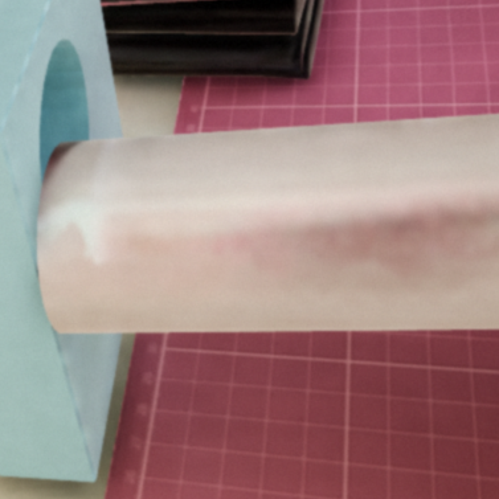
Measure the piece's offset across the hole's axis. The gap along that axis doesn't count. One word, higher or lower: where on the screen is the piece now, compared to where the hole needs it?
lower

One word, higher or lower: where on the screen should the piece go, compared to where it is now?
higher

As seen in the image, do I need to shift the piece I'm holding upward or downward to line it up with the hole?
upward

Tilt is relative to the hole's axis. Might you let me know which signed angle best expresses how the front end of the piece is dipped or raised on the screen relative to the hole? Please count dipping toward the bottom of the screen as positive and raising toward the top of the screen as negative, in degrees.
+2°

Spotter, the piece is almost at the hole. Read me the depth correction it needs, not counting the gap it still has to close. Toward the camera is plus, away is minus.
-7 mm

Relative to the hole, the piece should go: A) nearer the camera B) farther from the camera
B

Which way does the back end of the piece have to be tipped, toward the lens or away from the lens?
Away from the lens
